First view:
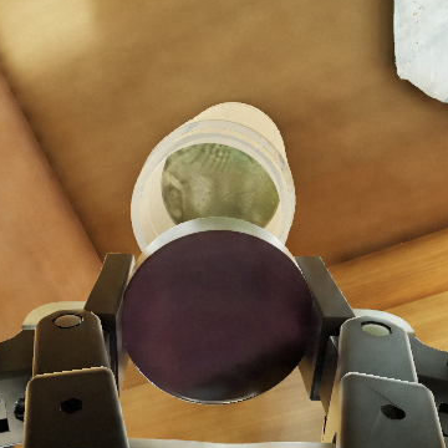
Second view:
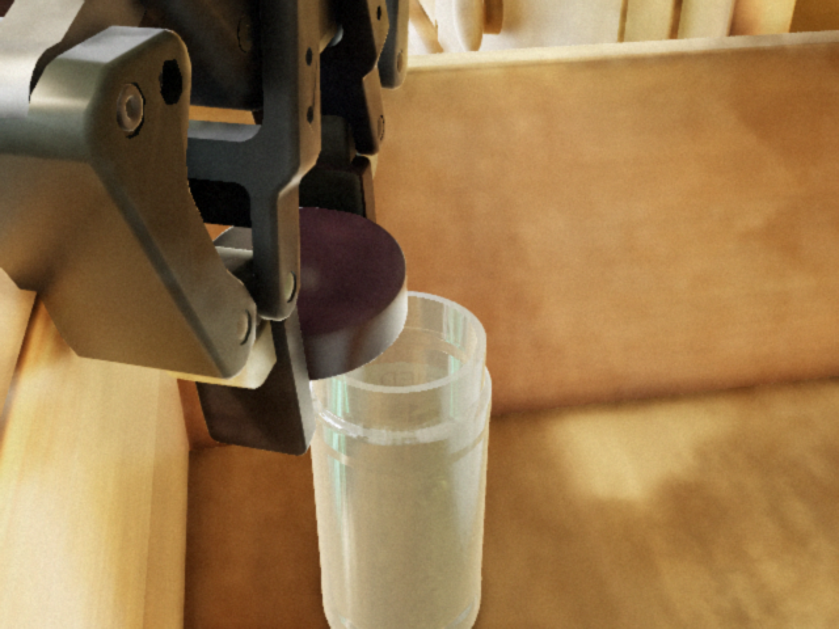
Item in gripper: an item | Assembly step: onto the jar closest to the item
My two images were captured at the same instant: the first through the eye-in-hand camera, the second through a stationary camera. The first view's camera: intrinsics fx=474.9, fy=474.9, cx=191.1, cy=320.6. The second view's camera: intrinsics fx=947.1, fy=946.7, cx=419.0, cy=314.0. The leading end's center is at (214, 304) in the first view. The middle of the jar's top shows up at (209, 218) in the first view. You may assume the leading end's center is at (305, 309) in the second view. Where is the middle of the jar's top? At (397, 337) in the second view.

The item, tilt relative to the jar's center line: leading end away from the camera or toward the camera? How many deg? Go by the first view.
Away, 3°
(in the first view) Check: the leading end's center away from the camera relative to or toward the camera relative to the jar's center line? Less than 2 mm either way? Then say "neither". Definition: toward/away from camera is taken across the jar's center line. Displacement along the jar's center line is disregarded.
Away
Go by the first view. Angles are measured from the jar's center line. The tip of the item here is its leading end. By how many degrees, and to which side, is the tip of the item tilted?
6° to the left
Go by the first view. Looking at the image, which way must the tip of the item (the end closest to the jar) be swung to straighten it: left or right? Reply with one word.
right
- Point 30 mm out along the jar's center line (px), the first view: (194, 264)
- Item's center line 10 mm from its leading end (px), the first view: (216, 322)
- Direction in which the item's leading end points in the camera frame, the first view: [0.01, -0.44, 0.90]
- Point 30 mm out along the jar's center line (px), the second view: (394, 215)
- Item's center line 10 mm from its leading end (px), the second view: (301, 273)
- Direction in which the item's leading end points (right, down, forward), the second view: [0.00, 0.75, 0.66]
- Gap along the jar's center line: 5.8 mm
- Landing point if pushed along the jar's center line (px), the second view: (307, 331)
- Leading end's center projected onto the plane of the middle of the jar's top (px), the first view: (216, 295)
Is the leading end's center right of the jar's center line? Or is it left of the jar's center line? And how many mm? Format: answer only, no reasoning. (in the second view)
Left, 19.7 mm
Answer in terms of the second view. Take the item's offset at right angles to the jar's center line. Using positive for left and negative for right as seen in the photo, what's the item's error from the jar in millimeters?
+19.7 mm
